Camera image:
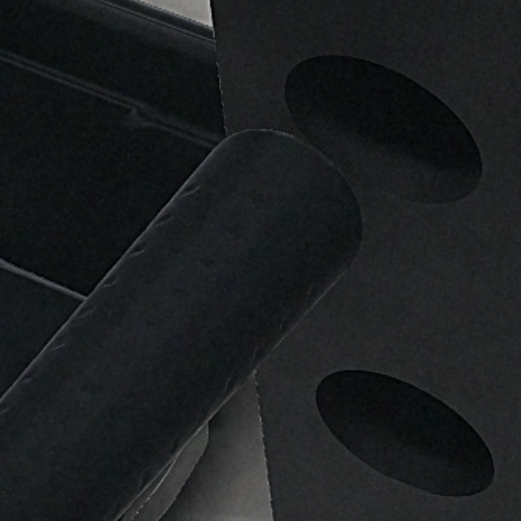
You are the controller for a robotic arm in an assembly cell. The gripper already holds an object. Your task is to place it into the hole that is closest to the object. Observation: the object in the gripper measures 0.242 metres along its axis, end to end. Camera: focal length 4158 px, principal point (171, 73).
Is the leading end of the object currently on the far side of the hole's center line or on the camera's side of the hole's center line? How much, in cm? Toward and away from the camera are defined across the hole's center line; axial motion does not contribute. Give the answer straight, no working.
far side, 0.36 cm

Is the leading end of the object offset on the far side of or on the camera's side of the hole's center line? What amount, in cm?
far side, 0.36 cm

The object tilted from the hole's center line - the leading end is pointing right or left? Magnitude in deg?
right, 7.9°

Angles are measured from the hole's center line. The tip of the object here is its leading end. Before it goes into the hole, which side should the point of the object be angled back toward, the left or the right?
It should be angled back toward the left.

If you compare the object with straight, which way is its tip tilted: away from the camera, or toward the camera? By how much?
Away from the camera, 12.9 degrees

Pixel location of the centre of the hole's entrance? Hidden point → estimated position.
(383, 130)

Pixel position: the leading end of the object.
(291, 197)

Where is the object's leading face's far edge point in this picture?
(259, 246)

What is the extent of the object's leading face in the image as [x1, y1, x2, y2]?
[215, 123, 368, 269]

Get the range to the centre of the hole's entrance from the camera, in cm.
52.5 cm

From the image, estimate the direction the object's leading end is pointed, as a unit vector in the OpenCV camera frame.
[0.51, -0.53, 0.67]

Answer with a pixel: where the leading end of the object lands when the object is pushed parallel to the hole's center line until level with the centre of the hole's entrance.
(337, 120)

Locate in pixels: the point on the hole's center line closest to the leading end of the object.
(337, 208)
